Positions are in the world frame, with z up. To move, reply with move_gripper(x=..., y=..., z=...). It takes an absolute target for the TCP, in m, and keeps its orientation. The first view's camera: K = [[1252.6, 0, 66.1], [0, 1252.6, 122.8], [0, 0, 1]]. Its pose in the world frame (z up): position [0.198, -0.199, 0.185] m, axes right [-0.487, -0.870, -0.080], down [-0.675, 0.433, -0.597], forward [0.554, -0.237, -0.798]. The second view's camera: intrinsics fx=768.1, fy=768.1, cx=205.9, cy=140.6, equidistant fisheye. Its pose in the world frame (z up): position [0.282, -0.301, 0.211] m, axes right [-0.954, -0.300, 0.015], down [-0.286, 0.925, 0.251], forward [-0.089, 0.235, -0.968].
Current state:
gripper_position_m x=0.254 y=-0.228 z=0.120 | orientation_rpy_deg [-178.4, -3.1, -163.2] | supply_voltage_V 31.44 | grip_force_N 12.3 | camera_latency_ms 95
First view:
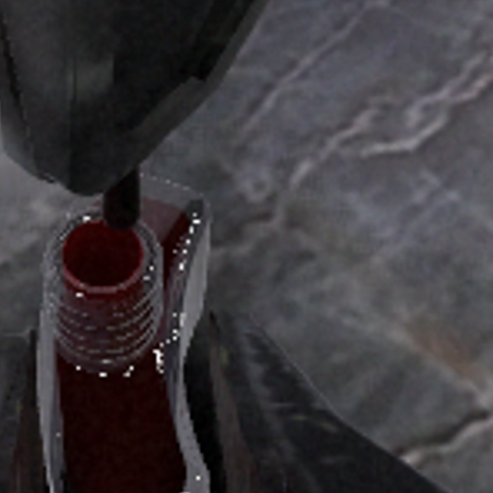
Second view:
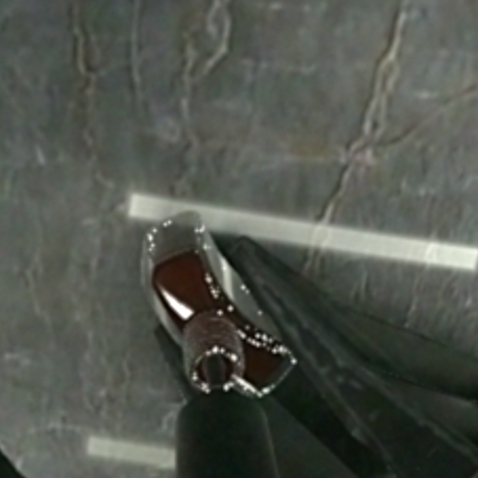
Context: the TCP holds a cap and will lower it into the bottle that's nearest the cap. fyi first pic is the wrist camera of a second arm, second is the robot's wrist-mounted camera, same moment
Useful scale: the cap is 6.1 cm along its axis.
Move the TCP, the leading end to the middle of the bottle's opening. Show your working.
Now at x=0.254 y=-0.228 z=0.120
Move by x=-0.001 y=0.003 z=-0.002
x: 0.254 - 0.001 = 0.253
y: -0.228 + 0.003 = -0.225
z: 0.120 - 0.002 = 0.118
Final answer: move_gripper(x=0.253, y=-0.225, z=0.118)
